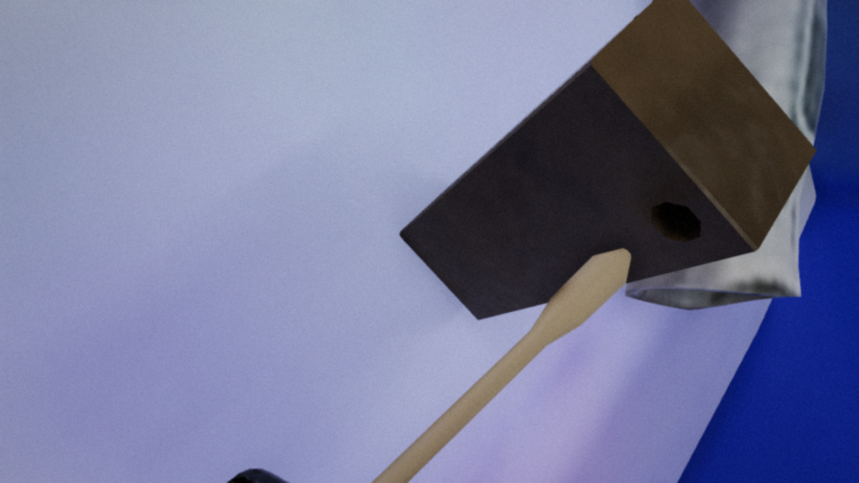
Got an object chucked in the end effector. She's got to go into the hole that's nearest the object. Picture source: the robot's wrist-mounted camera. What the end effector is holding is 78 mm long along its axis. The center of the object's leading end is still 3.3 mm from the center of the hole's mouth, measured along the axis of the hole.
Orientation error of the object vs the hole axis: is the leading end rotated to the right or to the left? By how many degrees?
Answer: 7.4° right

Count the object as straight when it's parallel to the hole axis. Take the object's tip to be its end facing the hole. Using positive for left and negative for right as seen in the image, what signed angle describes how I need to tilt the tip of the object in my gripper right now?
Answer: 7.4°

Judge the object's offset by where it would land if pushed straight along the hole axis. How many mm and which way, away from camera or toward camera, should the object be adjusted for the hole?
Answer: 5.4 mm toward the camera.

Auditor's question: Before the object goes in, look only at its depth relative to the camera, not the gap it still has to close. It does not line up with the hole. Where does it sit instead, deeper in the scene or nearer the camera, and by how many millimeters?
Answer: Deeper in the scene, 5.4 mm

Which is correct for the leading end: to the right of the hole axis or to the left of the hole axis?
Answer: left

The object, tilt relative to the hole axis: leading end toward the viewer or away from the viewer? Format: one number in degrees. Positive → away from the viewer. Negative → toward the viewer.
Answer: -6.0

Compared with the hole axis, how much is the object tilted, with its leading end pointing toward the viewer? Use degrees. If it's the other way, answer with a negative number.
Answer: 6.0
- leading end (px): (625, 253)
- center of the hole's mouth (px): (675, 222)
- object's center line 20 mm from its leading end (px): (511, 364)
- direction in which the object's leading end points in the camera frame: [0.74, -0.61, 0.28]
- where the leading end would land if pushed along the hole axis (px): (638, 236)
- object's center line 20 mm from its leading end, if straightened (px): (532, 375)
